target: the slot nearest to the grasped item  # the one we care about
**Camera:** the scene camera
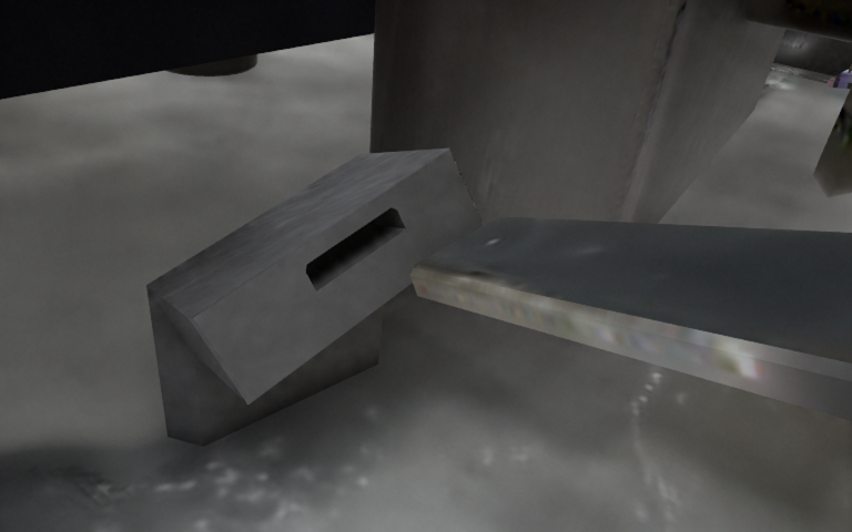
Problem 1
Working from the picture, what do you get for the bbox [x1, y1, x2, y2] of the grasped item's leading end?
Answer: [403, 215, 505, 294]
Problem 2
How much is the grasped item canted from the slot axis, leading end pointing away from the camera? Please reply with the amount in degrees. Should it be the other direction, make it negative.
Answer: 0
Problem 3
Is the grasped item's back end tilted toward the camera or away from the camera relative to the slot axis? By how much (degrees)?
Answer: 0°
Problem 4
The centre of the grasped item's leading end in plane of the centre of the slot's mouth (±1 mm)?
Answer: No
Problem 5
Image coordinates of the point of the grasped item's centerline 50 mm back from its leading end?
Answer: (702, 287)
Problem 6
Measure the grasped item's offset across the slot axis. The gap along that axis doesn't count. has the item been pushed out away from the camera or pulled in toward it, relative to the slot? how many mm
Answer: pushed out away from the camera, 5.7 mm
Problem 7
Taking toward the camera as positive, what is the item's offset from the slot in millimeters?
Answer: -5.7 mm
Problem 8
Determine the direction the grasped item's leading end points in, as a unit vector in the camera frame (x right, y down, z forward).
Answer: [-0.54, -0.10, 0.84]
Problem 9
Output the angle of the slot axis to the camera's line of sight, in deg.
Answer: 27°
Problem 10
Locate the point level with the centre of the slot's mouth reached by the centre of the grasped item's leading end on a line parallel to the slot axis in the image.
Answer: (381, 240)
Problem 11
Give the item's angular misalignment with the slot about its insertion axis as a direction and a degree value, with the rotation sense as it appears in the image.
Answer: clockwise 7 deg
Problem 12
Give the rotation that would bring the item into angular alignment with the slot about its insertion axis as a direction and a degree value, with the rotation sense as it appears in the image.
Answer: anticlockwise 7 deg
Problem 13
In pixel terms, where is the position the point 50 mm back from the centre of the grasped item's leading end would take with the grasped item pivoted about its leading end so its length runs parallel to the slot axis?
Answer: (699, 294)
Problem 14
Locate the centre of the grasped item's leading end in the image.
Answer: (456, 253)
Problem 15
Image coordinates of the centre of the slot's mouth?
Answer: (356, 247)
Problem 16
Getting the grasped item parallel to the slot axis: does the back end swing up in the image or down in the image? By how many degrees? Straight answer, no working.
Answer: Down, 1°
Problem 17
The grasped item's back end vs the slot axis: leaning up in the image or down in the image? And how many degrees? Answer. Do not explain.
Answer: Up, 1°
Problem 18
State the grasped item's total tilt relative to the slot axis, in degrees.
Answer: 1°
